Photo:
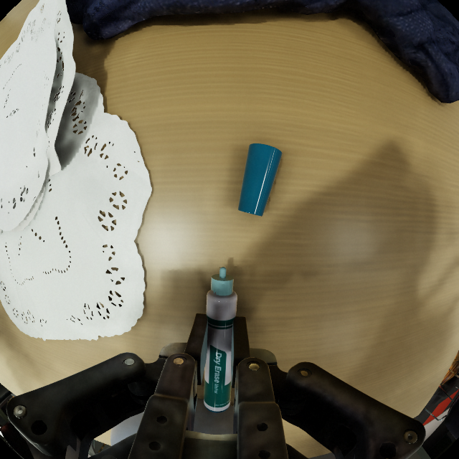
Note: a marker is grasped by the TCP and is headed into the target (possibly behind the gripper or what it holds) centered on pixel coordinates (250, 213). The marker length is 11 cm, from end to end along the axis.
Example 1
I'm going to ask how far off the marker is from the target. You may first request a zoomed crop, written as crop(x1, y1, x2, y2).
crop(110, 160, 300, 350)
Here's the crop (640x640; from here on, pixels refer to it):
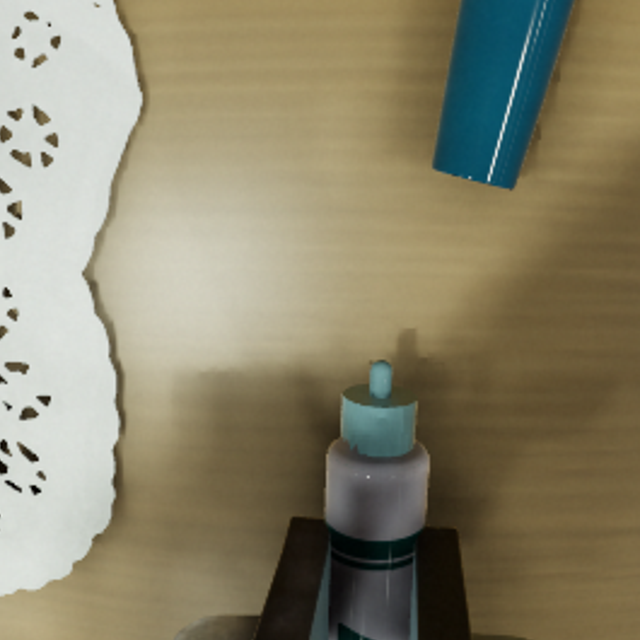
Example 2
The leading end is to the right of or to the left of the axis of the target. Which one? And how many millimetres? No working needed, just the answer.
left, 6.5 mm
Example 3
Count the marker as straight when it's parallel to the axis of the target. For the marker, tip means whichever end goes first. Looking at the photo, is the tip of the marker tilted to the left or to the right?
To the left.
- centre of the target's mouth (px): (472, 179)
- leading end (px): (382, 359)
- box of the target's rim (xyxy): [435, 170, 509, 189]
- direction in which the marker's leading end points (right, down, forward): [0.06, -0.99, -0.10]
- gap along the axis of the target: 30.0 mm
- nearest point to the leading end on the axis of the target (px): (423, 365)
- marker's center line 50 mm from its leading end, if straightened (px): (317, 613)
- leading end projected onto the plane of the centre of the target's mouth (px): (430, 169)
